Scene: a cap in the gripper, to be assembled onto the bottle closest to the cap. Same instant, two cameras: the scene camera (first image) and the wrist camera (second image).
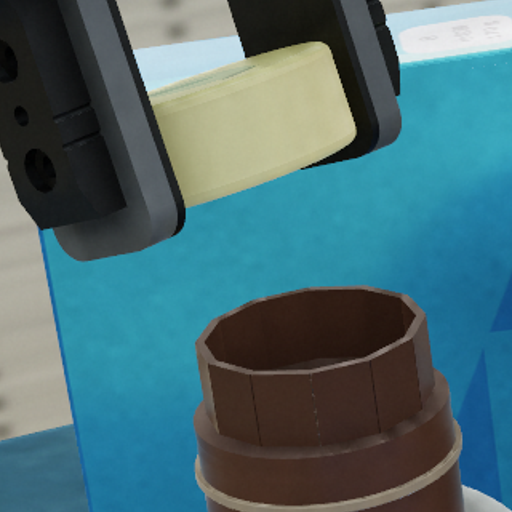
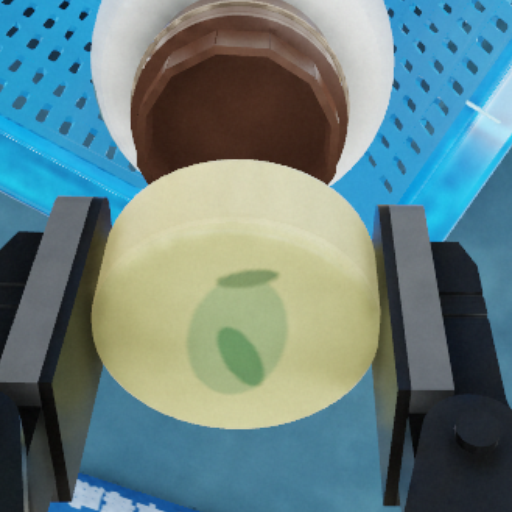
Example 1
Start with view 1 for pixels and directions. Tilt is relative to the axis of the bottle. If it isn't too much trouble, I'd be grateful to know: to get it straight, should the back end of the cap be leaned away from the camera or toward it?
Toward
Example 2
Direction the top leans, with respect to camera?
Away from the camera.
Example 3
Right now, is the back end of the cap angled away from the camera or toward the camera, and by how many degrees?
Away from the camera, 12 degrees
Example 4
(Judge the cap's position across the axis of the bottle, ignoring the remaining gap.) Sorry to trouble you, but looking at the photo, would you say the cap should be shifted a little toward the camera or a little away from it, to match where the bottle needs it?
toward
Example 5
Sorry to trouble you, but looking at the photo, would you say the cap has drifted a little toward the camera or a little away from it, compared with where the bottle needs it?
away
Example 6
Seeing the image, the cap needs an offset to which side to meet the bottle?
The right
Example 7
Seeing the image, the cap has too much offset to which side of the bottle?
The left
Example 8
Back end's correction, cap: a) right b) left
a
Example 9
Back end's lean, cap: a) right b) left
b
